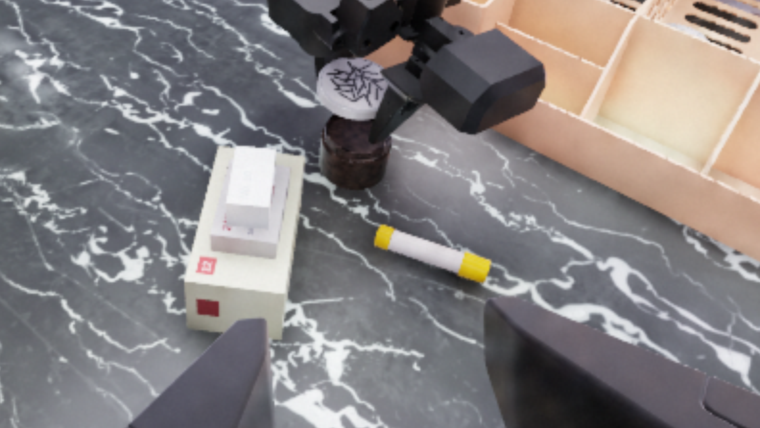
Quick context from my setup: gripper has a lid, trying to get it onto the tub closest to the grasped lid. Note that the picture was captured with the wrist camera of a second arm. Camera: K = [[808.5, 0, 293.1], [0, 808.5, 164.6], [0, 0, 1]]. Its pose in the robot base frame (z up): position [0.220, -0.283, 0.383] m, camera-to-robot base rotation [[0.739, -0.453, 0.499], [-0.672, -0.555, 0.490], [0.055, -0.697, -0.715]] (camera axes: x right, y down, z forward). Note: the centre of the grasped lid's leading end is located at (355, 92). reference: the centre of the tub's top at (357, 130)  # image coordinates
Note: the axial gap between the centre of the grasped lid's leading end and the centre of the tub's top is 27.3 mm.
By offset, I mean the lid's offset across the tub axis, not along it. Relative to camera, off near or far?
Far
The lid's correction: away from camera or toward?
Toward the camera.
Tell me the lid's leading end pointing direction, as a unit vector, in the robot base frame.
[0.02, 0.07, -1.00]
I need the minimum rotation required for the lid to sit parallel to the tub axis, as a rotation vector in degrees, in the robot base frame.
[-4, 1, 0]
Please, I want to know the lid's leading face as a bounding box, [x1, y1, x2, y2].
[316, 66, 394, 120]
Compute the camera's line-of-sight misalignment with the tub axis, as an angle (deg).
47 degrees
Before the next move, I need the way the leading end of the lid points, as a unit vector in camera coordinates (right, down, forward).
[-0.09, 0.65, 0.76]
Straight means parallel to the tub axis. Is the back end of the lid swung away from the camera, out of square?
No
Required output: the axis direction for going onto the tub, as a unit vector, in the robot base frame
[0.00, 0.00, -1.00]
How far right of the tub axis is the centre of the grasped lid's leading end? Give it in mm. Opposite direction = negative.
-5
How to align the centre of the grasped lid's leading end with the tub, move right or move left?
Right
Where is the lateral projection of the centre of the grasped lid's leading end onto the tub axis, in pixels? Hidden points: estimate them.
(362, 97)
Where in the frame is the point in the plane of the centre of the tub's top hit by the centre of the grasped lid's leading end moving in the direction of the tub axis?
(350, 125)
